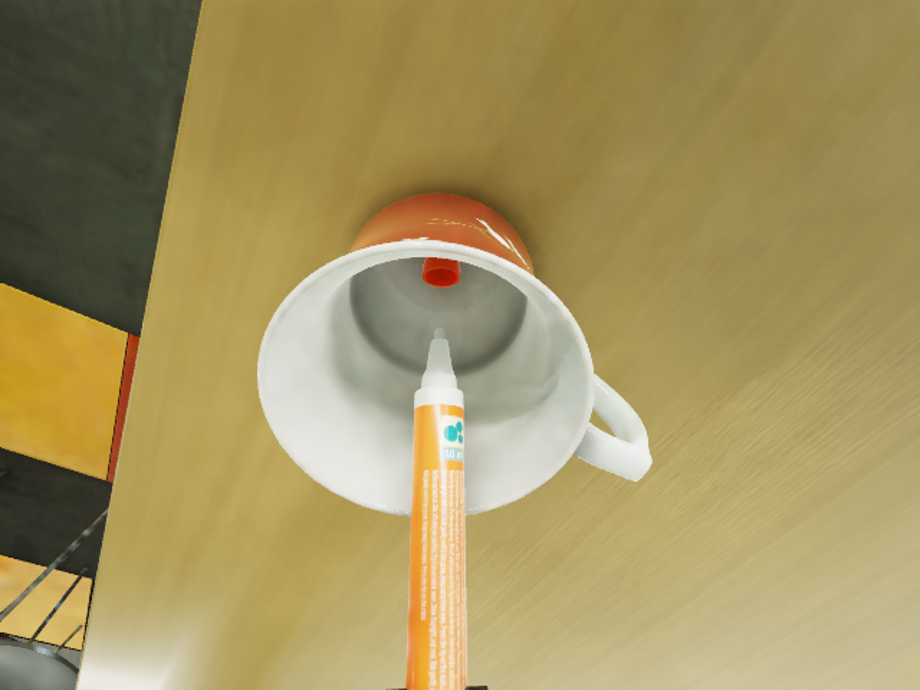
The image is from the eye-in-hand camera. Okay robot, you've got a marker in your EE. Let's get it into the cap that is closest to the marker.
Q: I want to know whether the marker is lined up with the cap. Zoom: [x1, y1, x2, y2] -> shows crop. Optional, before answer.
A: [350, 240, 530, 420]
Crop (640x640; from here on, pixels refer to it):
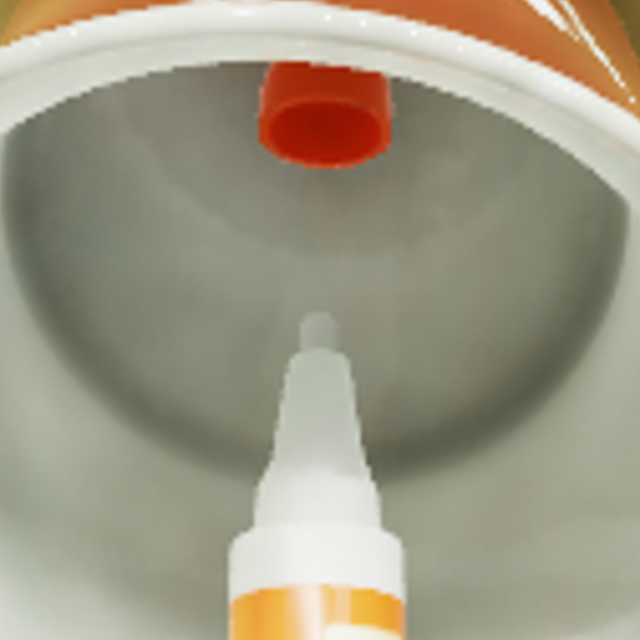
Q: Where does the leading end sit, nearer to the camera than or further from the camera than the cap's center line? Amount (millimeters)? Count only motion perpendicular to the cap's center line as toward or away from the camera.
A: nearer, 2.4 mm
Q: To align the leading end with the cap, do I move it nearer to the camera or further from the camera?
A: further
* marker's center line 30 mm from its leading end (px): [316, 602]
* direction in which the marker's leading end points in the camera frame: [-0.01, -0.92, 0.40]
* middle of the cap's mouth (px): [325, 132]
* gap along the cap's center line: 23.5 mm
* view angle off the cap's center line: 58°
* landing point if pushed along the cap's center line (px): [322, 121]
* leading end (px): [319, 317]
